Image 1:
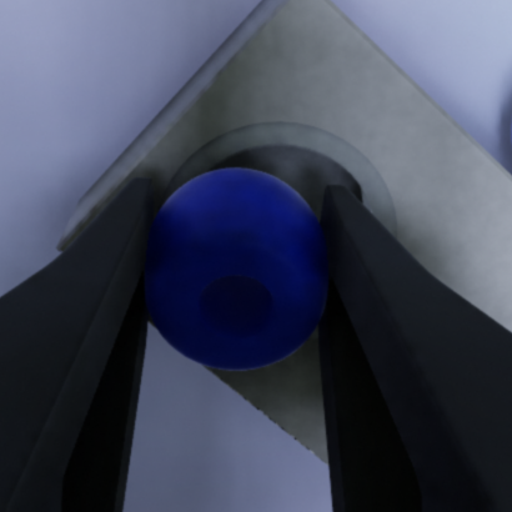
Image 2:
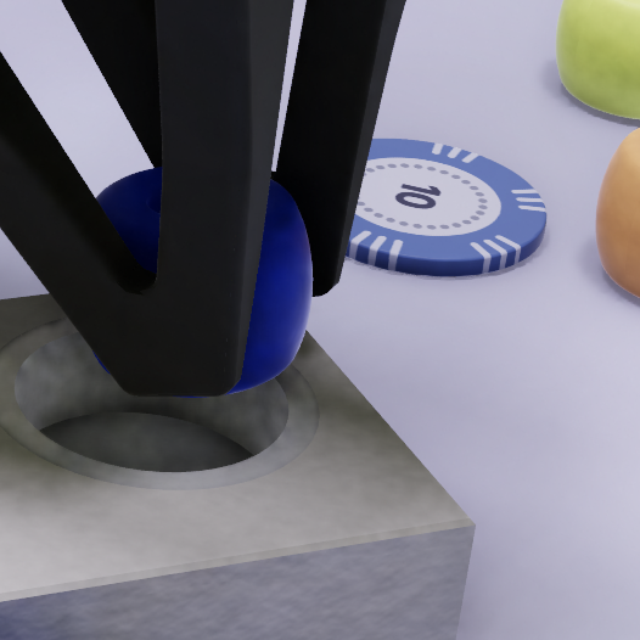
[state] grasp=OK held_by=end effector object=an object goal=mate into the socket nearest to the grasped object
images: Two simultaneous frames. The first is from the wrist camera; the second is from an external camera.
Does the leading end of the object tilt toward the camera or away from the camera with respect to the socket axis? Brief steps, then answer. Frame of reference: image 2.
If it were straight, the object would be seen about 60° from end-on
It's seen about 63° from end-on
Its rear end leans 63 - 60 = 3° away from the camera, so its leading end points toward the camera
Final answer: toward

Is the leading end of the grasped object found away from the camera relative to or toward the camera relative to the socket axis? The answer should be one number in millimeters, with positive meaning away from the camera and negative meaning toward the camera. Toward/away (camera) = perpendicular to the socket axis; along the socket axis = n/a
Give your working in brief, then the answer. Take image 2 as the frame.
Image 2: leading end at [196, 357], socket at [151, 396]
Image 1: leading end at [235, 231], socket at [275, 238]
Let g be the gap along the axis, d the offset away from image 2's camera, and s the offset to the right in image 2
s ≈ 4.8 mm
In image 2 it looks 5.4 mm out along the axis: 0.86 g + 0.52 d = 5.4
In image 1 it looks -6.3 mm across the axis (right is positive): -0.98 d - 0.2 s = -6.3
Solving: g = 3.0 mm, d = 5.4 mm
Final answer: +5.4

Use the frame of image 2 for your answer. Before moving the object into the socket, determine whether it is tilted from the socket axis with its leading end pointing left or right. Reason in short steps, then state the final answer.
Leading end at [196, 357]
10 mm back along its center line: [194, 283]
If it were straight, that would be at [205, 286]
The difference has a component of 10.9 px left
At about 8.3 px/mm, that's 10.9 / 8.3 = 1.3 mm
Its rear end leans asin(1.3 / 10) = 7° that way, so its leading end points right
Final answer: right
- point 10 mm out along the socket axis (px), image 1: [279, 263]
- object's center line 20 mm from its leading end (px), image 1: [235, 303]
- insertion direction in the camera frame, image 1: [0.01, -0.32, 0.95]
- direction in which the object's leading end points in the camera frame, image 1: [0.02, -0.46, 0.89]
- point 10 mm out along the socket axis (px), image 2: [159, 325]
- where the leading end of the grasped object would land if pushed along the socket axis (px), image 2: [193, 378]
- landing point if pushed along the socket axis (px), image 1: [235, 224]

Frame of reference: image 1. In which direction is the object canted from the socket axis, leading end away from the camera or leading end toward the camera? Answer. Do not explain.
toward

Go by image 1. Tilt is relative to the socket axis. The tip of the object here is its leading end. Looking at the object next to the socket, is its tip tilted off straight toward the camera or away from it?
Its tip is tilted off toward the camera.
